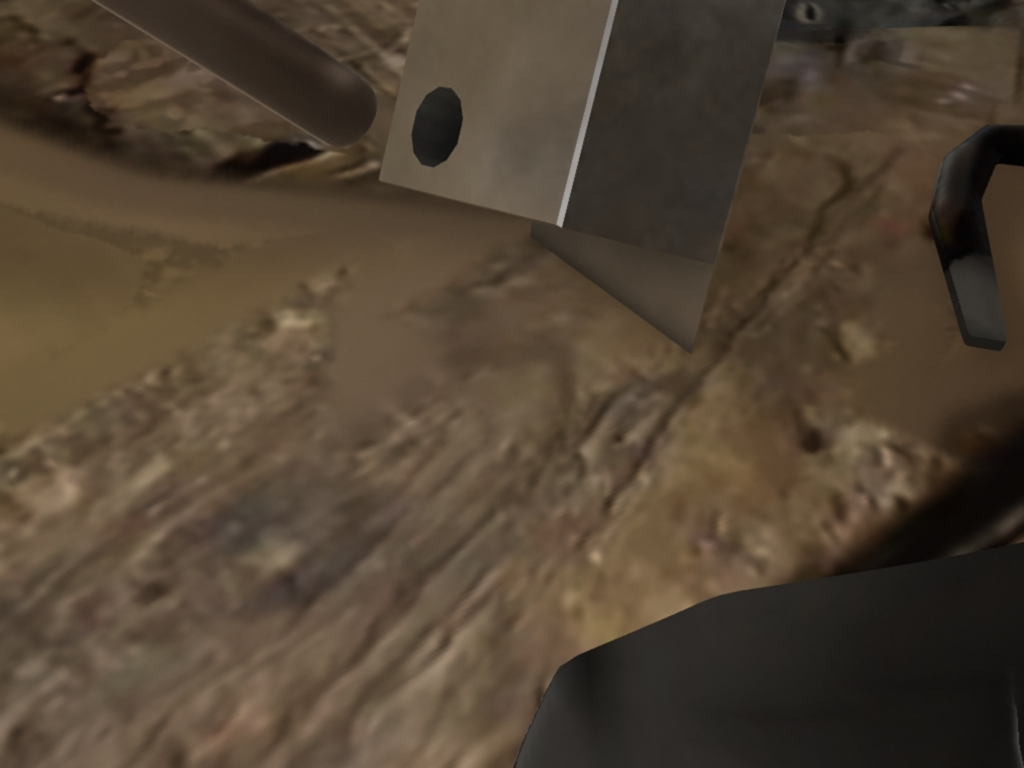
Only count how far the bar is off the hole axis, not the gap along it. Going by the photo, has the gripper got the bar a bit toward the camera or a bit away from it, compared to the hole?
A bit toward the camera, 1.6 mm.
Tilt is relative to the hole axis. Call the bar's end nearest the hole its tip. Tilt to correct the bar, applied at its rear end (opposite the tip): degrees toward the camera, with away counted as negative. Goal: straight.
5.4°
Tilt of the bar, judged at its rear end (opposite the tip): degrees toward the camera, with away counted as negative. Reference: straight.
-5.4°
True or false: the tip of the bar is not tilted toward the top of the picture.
True
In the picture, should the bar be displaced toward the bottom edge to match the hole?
No
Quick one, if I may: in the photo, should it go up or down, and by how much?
Up, 2.8 mm
